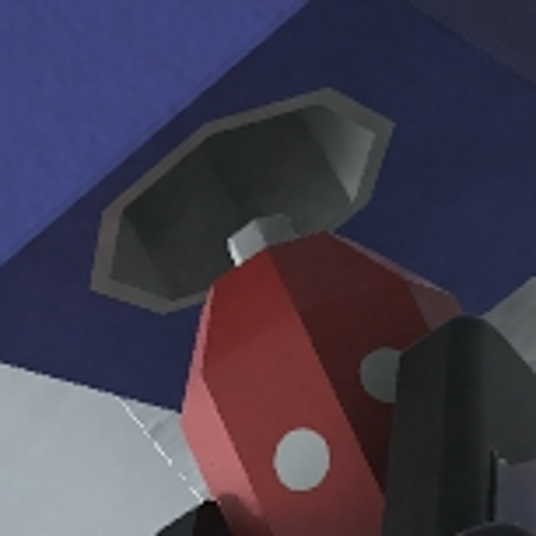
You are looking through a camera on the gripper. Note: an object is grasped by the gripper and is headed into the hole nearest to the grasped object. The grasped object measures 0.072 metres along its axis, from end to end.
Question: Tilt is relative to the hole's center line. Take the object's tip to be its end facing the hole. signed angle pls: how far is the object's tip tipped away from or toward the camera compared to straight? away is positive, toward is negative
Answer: -5°

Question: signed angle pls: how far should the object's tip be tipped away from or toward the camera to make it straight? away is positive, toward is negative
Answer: +5°

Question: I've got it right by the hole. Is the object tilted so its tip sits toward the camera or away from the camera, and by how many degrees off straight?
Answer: Tip toward the camera, 5°

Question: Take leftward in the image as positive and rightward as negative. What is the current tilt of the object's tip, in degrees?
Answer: -4°

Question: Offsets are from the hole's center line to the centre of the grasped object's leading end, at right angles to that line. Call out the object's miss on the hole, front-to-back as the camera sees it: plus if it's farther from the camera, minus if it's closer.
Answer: -3 mm

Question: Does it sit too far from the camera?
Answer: No.

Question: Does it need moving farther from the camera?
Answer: Yes.
